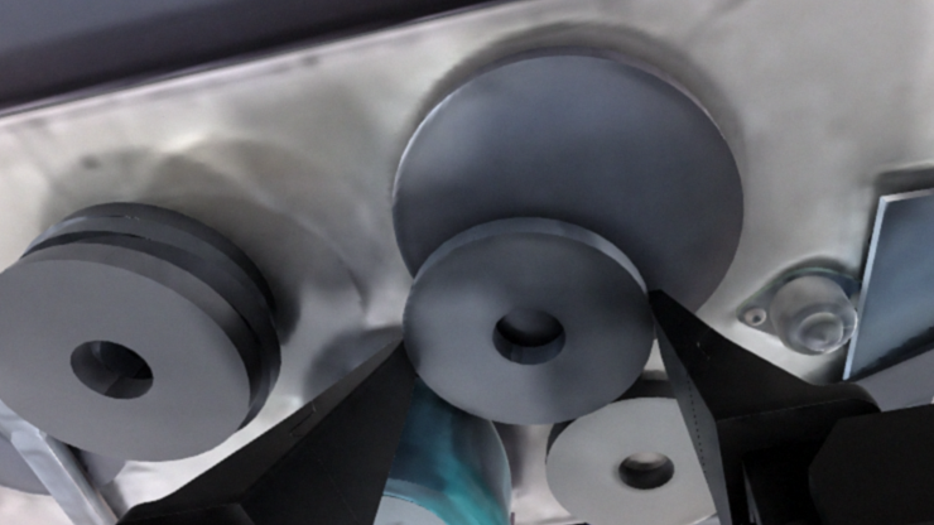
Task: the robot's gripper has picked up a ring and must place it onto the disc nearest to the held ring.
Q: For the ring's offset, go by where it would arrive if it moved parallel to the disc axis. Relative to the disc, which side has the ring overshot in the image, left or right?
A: Left

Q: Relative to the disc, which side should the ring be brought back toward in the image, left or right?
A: Right

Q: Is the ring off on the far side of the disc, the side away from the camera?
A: Yes

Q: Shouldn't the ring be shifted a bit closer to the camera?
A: Yes
